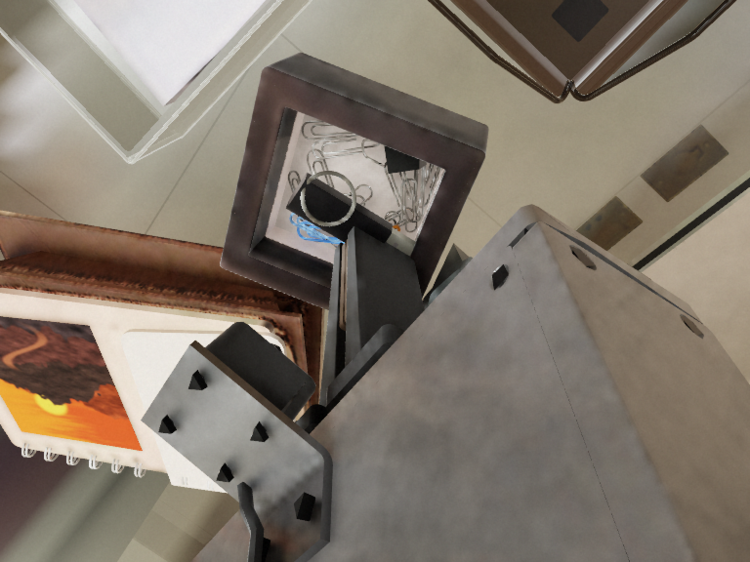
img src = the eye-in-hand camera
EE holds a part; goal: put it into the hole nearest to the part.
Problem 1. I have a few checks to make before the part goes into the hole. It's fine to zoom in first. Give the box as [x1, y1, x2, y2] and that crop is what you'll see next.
[250, 120, 500, 370]
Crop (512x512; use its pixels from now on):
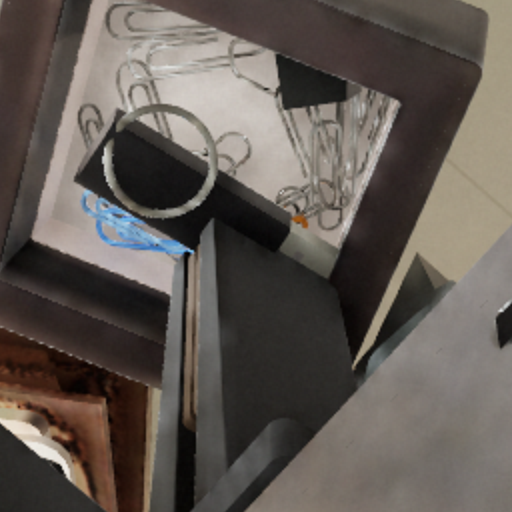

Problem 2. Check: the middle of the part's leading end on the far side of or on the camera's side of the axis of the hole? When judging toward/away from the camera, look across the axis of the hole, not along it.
Far side

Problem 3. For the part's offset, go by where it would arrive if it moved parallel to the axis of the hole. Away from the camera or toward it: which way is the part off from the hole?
away

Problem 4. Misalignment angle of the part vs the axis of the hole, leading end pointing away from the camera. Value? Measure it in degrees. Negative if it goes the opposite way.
8

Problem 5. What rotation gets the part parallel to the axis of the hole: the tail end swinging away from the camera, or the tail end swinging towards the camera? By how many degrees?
Away, 8°

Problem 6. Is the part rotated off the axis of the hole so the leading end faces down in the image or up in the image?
Up

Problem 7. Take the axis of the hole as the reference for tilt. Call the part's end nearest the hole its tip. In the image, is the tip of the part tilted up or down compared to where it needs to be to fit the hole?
up

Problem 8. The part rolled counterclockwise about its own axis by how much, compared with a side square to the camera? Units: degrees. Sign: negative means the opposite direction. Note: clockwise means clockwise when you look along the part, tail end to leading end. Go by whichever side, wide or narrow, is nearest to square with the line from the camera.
-28

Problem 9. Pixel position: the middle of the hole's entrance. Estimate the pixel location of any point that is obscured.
(397, 342)

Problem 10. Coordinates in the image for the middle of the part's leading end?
(321, 278)

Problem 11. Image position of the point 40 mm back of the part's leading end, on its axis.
(130, 165)

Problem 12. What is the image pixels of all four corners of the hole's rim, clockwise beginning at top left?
(369, 354), (433, 298), (428, 330), (361, 387)

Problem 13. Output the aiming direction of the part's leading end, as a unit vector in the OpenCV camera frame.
[0.83, 0.47, 0.30]

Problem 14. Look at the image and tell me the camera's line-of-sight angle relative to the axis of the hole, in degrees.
74°

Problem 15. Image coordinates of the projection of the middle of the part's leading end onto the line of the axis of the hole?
(326, 280)

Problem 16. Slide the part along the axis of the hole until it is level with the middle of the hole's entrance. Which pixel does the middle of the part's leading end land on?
(391, 340)
